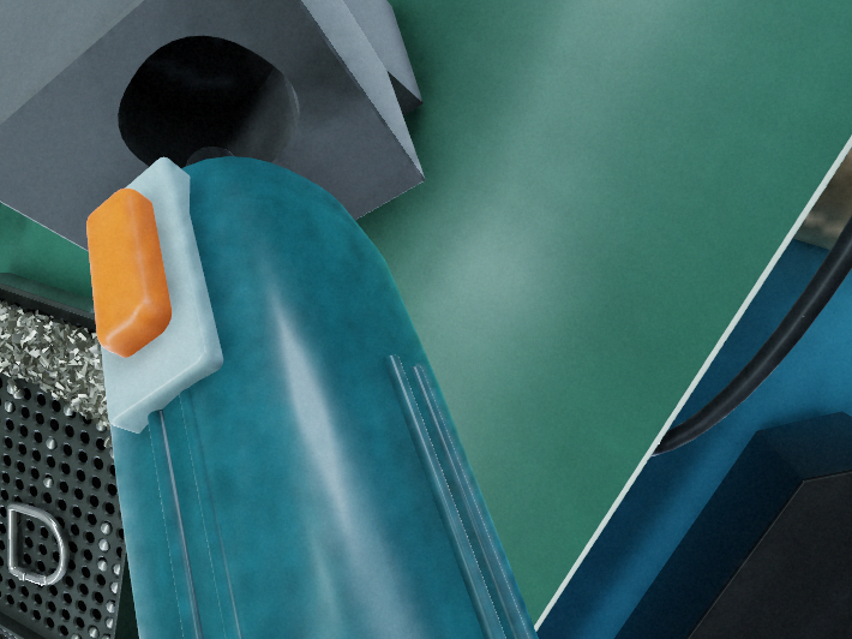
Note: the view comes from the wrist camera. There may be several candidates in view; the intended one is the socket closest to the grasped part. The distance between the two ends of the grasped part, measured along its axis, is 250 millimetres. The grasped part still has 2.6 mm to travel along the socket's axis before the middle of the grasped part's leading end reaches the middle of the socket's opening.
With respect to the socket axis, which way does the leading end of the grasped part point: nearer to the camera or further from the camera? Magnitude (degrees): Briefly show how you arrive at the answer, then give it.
Leading end at (211, 168)
50 mm back along its center line: (277, 414)
If it were straight, that would be at (253, 437)
The difference has a component of 15.8 px nearer to the camera
At about 3.05 px/mm, that's 15.8 / 3.05 = 5.2 mm
Its rear end leans asin(5.2 / 50) = 6° that way, so its leading end points further from the camera
=> 6 degrees further
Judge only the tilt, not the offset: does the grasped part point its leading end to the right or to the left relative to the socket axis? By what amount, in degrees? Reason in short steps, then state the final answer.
Leading end at (211, 168)
50 mm back along its center line: (277, 414)
If it were straight, that would be at (253, 437)
The difference has a component of 27.2 px to the right
At about 7.65 px/mm, that's 27.2 / 7.65 = 3.6 mm
Its rear end leans asin(3.6 / 50) = 4° that way, so its leading end points to the left
=> 4 degrees left
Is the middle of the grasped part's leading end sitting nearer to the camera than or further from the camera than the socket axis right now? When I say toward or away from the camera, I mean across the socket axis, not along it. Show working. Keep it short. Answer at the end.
Leading end at (211, 168), socket at (211, 121)
Gap along the axis ≈ 2.6 mm
Pushed straight in, it lands at (210, 157)
Its miss has a component of 35.4 px further from the camera
Scale that way ≈ 4.92 px/mm
Offset = 35.4 / 4.92 = 7.2 mm
=> further
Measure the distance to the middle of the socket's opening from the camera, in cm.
11.1 cm
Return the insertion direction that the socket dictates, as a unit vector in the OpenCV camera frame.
[-0.20, -0.88, 0.43]
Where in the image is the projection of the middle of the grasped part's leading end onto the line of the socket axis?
(213, 132)
